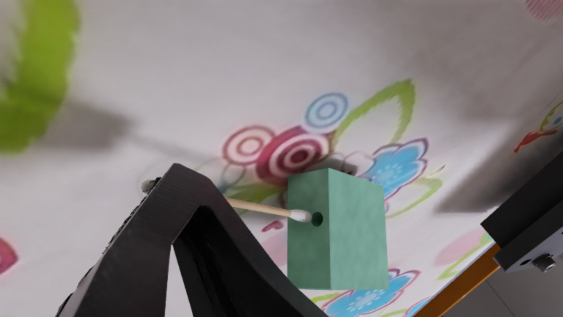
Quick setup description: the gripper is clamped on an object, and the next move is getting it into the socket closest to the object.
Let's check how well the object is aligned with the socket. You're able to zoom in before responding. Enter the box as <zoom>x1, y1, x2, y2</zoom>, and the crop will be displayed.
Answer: <zoom>230, 160, 340, 270</zoom>
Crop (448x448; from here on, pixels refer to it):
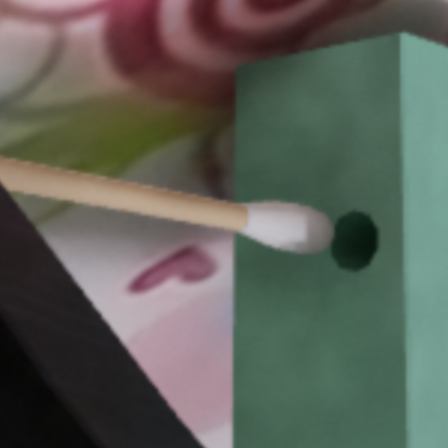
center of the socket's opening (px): (354, 241)
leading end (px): (328, 234)
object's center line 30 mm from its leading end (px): (82, 187)
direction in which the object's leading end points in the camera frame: [0.66, 0.22, 0.72]

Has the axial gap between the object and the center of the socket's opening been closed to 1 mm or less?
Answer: yes
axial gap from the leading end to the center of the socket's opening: 0.2 mm
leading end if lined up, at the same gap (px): (352, 241)
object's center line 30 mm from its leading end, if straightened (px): (78, 188)
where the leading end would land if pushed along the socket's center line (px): (329, 234)

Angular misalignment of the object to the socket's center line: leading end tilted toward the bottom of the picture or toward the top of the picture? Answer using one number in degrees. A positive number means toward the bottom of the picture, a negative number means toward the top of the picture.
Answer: 0

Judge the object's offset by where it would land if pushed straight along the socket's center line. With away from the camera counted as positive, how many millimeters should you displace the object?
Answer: -2.8 mm

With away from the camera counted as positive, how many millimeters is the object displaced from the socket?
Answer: 2.8 mm
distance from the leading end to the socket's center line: 2.8 mm
